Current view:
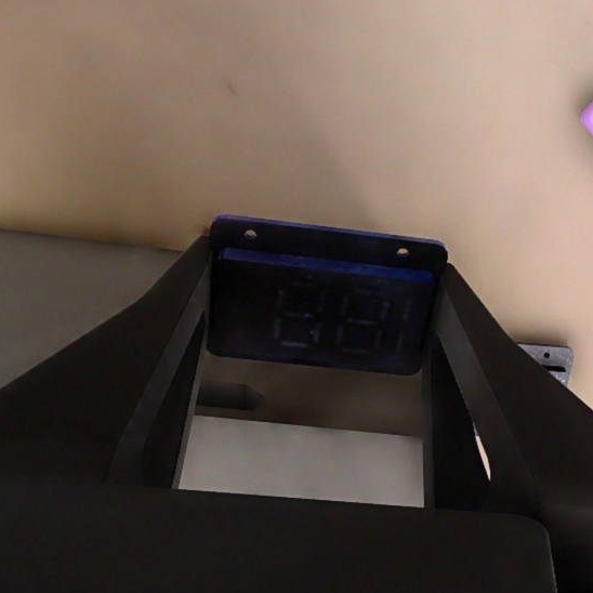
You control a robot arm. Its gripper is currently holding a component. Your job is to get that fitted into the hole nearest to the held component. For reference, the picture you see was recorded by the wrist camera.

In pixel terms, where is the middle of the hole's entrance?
(153, 386)

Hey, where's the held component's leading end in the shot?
(313, 364)

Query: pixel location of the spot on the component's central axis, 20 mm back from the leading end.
(324, 286)

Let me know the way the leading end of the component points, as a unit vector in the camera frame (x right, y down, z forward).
[-0.17, 0.78, 0.60]

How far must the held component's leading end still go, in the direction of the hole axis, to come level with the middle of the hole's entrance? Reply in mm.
10.2 mm

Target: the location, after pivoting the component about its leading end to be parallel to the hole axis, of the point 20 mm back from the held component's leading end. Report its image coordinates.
(326, 275)

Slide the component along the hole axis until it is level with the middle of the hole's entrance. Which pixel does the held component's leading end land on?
(307, 406)

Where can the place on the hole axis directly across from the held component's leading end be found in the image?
(155, 342)

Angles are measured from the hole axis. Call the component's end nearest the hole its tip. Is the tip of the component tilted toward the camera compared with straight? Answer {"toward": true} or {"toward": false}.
{"toward": false}

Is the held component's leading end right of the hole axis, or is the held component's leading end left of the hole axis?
right

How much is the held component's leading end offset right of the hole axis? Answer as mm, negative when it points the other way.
31.7

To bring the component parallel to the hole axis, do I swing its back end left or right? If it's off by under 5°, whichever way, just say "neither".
neither

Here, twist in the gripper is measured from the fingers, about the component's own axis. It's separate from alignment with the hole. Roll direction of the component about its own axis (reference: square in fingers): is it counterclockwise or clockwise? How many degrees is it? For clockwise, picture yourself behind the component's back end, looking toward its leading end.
1° clockwise
